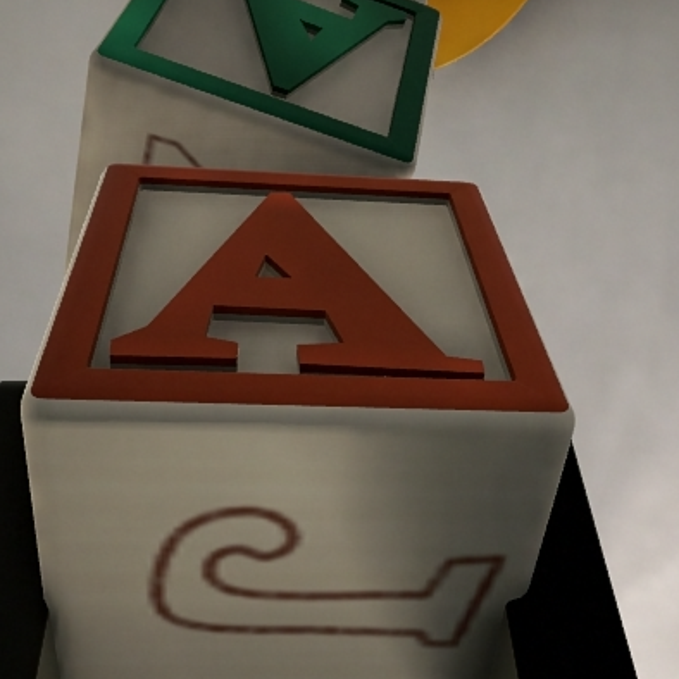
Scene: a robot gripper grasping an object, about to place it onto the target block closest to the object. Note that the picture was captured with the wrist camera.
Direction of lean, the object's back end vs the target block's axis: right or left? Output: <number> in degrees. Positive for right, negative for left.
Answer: +8.6
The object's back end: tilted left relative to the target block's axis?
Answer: no
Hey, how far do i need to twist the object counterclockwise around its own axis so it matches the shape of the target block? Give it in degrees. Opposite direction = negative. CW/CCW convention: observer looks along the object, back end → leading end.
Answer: -12.4
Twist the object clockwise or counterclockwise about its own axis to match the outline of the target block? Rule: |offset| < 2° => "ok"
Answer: clockwise
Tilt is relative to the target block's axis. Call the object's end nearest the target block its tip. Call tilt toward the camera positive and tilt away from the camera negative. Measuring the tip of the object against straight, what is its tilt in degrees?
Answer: -15.0°
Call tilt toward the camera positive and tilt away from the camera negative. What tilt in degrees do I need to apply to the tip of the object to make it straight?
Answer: +15.0°
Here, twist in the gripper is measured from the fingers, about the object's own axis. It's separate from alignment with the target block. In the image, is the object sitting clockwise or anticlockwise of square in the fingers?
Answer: clockwise
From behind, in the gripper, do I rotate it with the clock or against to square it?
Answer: against
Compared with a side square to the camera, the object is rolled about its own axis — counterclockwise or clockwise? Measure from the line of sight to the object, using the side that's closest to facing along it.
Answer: clockwise
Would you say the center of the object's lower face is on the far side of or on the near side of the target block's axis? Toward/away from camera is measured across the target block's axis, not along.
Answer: near side
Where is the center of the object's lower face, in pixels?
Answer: (286, 324)
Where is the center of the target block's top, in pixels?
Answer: (220, 235)
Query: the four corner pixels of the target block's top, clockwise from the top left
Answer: (84, 51), (419, 169), (324, 375), (58, 289)
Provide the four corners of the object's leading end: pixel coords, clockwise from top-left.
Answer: (102, 156), (482, 177), (430, 457), (118, 450)
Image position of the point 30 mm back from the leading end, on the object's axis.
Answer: (292, 599)
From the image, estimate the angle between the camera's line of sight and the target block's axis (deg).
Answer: 43.6°
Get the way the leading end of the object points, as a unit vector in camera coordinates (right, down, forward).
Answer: [-0.07, -0.54, 0.84]
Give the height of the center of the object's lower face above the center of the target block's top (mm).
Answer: 11 mm
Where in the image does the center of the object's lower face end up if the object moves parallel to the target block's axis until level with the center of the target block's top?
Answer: (309, 243)
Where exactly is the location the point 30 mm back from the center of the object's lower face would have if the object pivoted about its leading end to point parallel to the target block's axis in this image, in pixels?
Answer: (193, 648)
